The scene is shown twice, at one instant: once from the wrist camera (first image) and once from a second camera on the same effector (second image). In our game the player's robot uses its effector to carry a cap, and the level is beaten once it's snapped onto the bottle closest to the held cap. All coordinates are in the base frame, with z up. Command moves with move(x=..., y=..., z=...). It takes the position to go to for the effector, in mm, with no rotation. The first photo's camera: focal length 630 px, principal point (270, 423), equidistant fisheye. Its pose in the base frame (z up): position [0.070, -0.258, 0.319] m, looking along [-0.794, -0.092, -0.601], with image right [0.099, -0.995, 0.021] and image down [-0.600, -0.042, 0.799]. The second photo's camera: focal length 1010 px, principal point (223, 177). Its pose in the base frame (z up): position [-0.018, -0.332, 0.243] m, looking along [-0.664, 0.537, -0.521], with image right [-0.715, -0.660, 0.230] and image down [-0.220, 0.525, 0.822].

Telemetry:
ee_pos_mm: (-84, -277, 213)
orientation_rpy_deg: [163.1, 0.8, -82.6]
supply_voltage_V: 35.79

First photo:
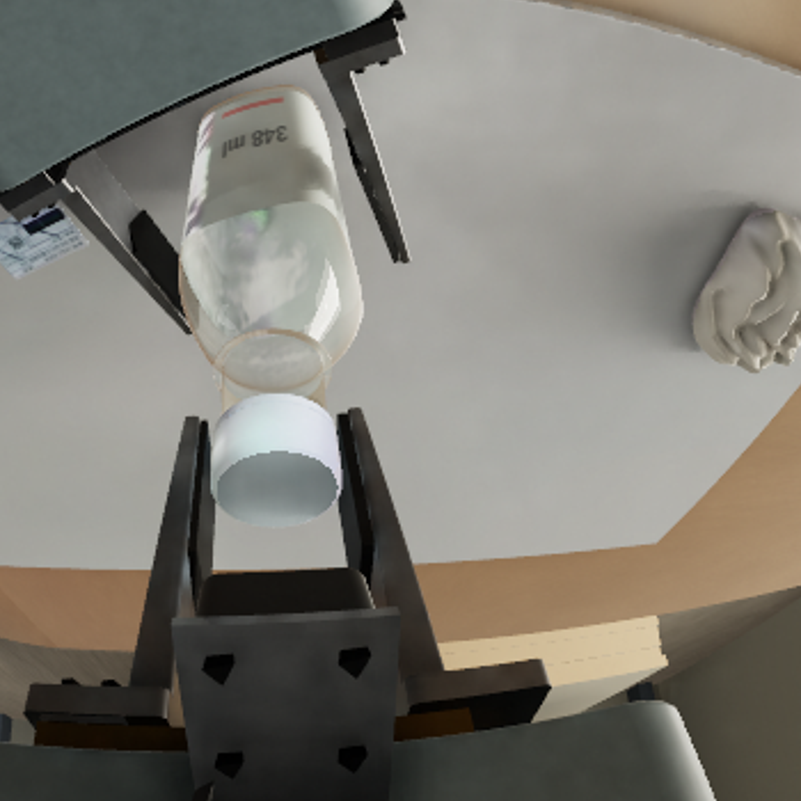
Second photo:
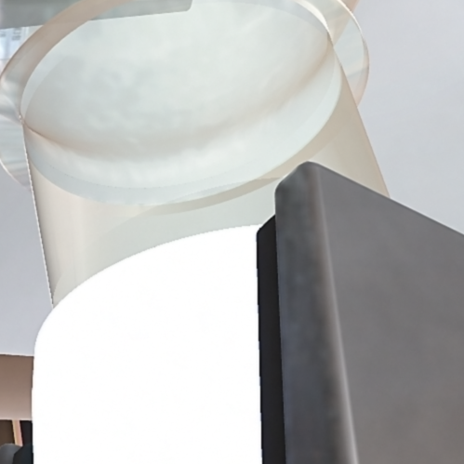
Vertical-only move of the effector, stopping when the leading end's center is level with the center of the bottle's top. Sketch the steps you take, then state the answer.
Now at (-84, -277, 213)
Move by (0, 0, -7)
x: -84 + 0 = -84
y: -277 + 0 = -277
z: 213 - 7 = 206
Answer: move(x=-84, y=-277, z=206)
